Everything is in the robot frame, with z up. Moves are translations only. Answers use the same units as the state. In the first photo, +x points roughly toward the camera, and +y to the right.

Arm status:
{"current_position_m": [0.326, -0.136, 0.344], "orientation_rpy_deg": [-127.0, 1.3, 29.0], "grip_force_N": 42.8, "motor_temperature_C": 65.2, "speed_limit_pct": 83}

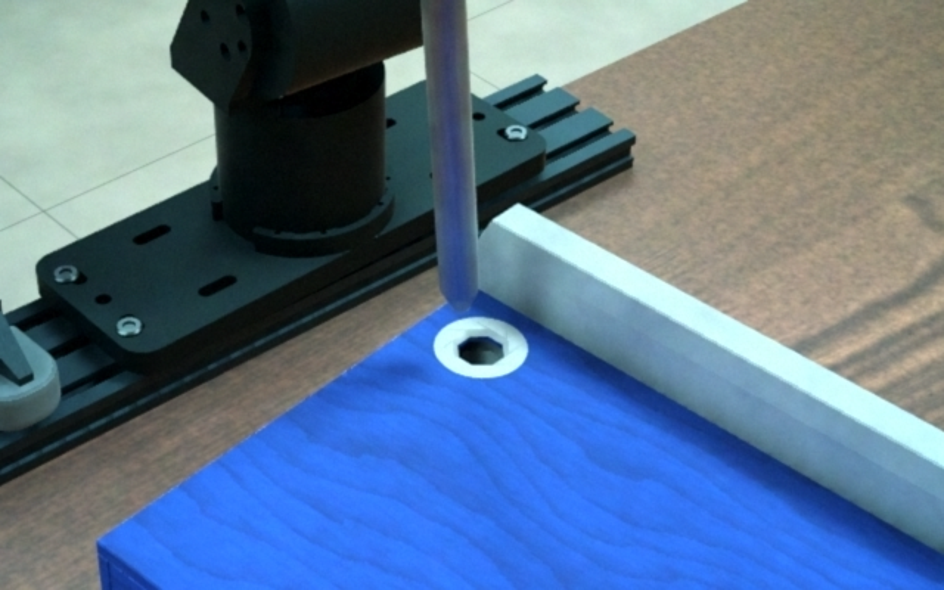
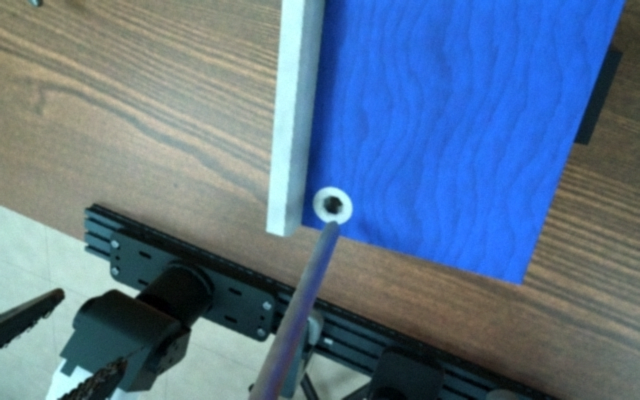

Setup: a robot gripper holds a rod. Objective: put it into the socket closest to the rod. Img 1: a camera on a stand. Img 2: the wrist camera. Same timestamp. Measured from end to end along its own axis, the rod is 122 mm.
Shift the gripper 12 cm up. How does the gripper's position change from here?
[0.000, 0.000, 0.120]
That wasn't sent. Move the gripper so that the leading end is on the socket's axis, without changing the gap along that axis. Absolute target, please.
[0.324, -0.132, 0.344]
